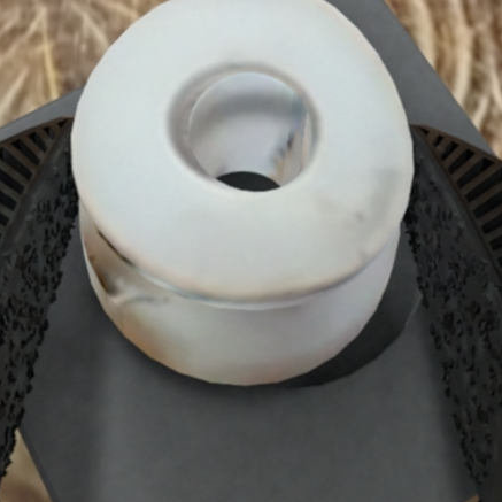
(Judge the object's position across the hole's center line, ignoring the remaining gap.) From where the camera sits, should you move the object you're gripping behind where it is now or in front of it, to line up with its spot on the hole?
Behind

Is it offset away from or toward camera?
Toward

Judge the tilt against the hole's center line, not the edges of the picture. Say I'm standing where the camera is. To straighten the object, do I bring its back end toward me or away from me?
Toward

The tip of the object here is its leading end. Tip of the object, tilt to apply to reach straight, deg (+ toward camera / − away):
-8.9°

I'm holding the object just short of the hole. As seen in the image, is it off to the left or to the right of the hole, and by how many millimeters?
To the left, 7.1 mm

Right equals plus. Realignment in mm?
7.1 mm

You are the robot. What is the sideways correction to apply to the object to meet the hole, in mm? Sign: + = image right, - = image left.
+7.1 mm
